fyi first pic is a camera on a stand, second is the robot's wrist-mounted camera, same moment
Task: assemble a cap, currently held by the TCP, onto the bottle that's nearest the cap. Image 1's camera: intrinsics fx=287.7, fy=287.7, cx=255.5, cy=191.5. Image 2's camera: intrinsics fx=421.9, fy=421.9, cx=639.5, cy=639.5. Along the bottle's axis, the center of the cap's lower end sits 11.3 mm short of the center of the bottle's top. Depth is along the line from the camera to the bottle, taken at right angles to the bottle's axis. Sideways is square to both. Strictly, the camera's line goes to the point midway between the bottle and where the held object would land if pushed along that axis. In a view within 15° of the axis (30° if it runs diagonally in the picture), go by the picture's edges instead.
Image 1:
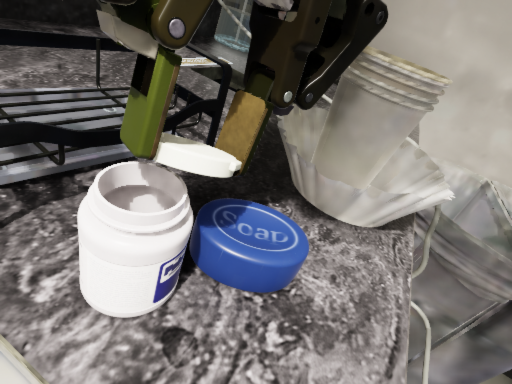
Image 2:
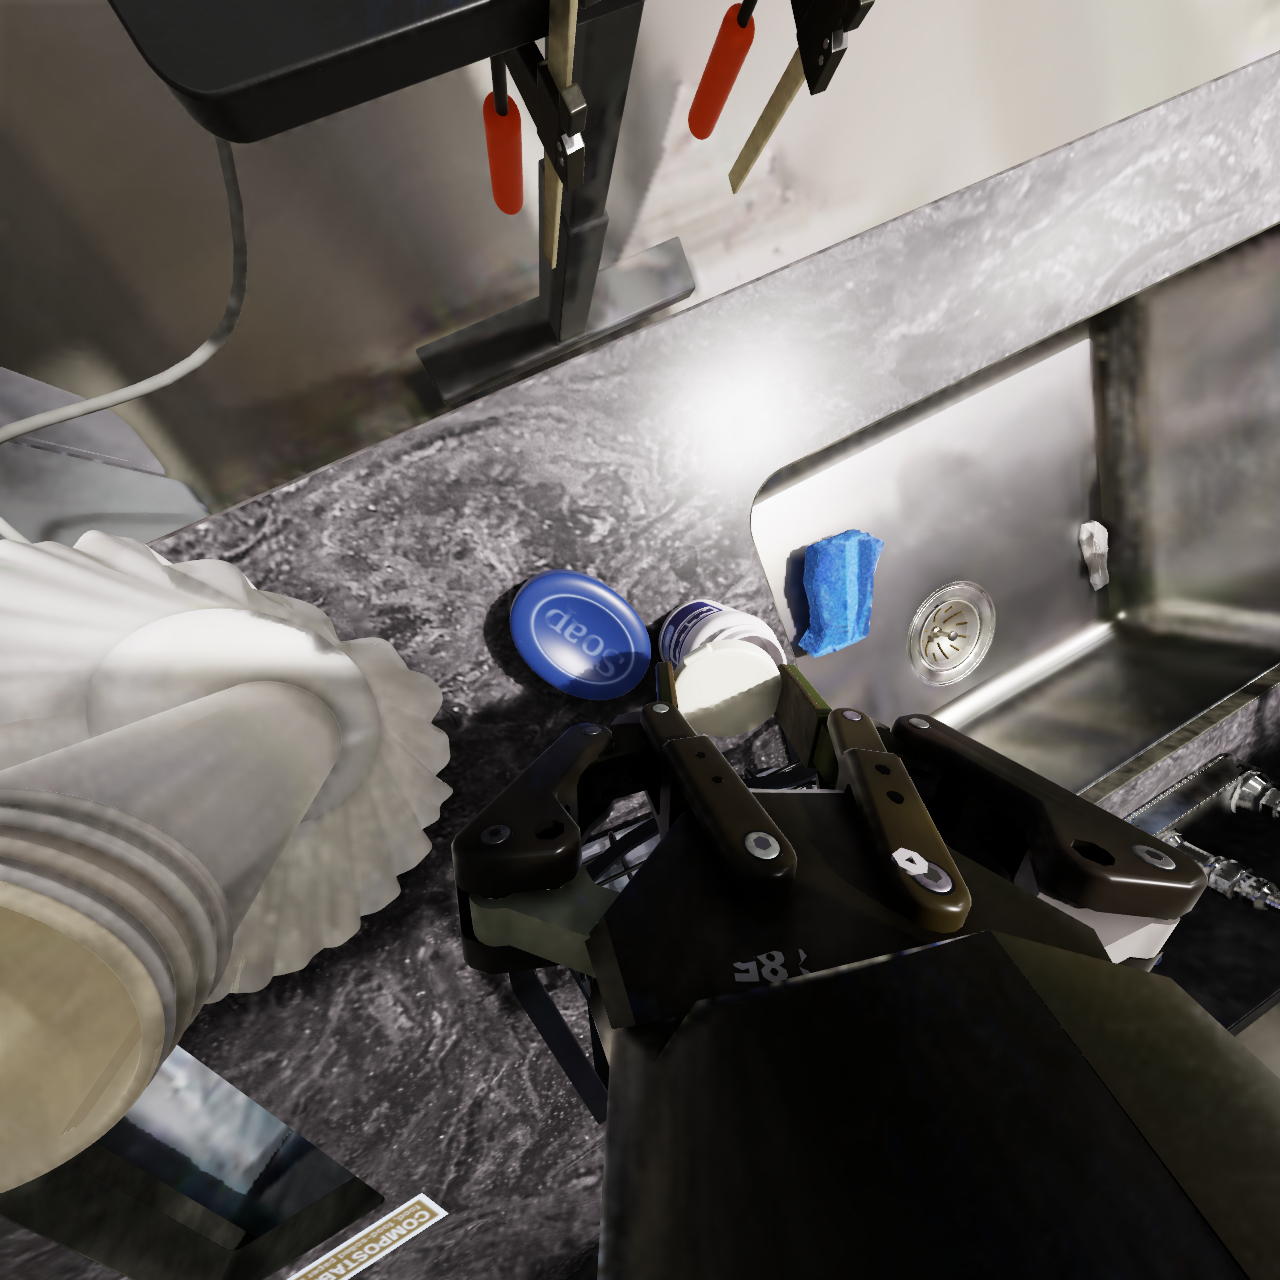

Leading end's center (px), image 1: (185, 161)
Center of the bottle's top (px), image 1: (143, 185)
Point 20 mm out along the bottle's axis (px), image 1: (148, 144)
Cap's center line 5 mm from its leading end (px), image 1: (188, 150)
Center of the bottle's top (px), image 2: (749, 673)
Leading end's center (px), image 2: (724, 684)
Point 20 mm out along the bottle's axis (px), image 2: (773, 689)
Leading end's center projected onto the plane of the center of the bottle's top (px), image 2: (712, 676)
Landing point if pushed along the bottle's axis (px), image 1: (181, 181)

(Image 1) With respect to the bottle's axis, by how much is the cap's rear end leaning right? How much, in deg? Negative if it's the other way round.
5

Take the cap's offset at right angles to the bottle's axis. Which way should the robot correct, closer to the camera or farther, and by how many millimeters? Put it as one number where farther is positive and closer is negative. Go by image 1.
-7.4 mm

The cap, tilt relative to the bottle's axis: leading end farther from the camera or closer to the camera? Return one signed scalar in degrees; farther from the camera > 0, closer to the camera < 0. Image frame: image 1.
-21

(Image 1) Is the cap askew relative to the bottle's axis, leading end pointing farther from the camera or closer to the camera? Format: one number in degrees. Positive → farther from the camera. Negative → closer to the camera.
-21
